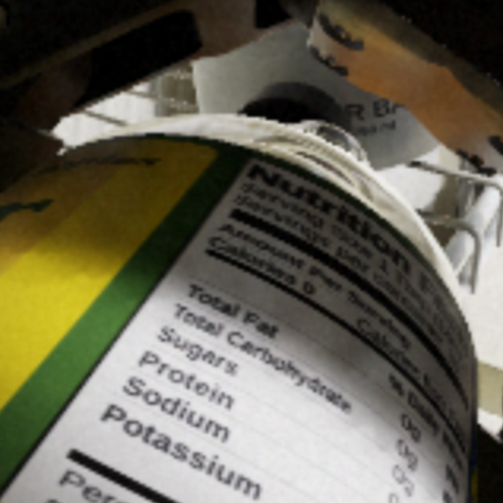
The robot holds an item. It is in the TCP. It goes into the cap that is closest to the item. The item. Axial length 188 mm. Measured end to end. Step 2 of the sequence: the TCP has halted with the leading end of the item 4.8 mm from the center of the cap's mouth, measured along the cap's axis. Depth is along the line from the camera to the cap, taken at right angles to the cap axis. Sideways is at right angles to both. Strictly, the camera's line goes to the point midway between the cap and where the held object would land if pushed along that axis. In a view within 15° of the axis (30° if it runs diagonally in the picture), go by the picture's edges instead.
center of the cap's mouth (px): (284, 156)
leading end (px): (316, 171)
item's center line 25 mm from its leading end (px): (287, 224)
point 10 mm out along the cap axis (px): (270, 177)
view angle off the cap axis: 35°
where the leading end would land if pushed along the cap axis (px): (321, 160)
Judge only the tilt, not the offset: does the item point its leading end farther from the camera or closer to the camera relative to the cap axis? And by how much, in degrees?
7° farther
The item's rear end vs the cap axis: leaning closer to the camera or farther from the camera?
closer
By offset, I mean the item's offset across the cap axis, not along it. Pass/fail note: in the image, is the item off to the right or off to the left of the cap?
Off to the right
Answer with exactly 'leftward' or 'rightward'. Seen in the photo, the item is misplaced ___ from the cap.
rightward
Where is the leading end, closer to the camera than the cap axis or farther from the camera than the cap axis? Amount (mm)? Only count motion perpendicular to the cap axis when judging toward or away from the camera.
4.1 mm closer
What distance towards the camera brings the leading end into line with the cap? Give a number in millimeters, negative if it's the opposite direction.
-4.1
